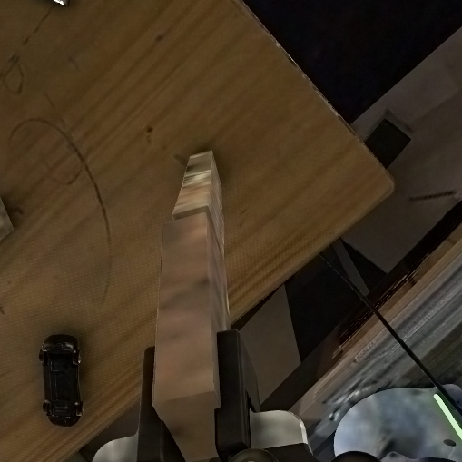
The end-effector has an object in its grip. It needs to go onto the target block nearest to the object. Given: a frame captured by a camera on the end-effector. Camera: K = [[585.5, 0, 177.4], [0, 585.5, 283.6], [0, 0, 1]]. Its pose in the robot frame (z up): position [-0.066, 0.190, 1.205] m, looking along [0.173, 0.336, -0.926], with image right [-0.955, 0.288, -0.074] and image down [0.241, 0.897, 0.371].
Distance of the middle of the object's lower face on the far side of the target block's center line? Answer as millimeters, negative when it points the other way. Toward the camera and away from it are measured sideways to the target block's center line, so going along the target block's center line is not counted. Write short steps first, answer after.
Leading end at (194, 246), target block at (198, 239)
Gap along the axis ≈ 35.3 mm
Pushed straight on, it lands at (199, 218)
Its miss has a component of 20.3 px nearer to the camera
Scale that way ≈ 2.42 px/mm
Offset = 20.3 / 2.42 = 8.4 mm
So: -8.4
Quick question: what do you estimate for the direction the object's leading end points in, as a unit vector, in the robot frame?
[-0.02, -0.30, -0.95]
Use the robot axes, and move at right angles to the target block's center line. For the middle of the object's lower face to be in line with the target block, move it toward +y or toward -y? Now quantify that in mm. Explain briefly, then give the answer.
Move to the right ≈ 0.8 mm, along [-0.91, 0.41, 0.00]
Move further from the camera ≈ 8.4 mm, along [0.41, 0.91, 0.00]
y: 0.8 × 0.41 + 8.4 × 0.91 = 8.0 mm
So: +y, 8.0 mm
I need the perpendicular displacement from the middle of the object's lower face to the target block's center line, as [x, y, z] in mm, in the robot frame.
[2.7, 8.0, 0.0]
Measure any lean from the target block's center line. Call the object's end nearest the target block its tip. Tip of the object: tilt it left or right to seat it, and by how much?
Right by 6°
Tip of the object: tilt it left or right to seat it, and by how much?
Right by 6°
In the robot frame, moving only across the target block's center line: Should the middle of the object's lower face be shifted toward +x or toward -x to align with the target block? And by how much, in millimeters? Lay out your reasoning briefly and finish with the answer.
Move to the right ≈ 0.8 mm, along [-0.91, 0.41, 0.00]
Move further from the camera ≈ 8.4 mm, along [0.41, 0.91, 0.00]
x: 0.8 × -0.91 + 8.4 × 0.41 = 2.7 mm
So: +x, 2.7 mm
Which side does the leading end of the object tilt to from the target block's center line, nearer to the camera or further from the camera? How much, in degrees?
Nearer, 17 degrees
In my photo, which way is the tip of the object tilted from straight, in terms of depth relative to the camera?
Toward the camera
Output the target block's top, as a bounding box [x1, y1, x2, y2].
[171, 204, 224, 272]
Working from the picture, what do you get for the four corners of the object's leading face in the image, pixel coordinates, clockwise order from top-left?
(161, 223), (205, 210), (226, 269), (185, 279)
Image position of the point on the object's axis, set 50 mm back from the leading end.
(197, 352)
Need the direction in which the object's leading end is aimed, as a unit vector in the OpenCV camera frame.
[0.01, -0.63, 0.78]
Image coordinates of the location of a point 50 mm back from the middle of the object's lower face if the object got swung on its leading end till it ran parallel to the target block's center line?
(185, 306)
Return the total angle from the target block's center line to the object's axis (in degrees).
17 degrees
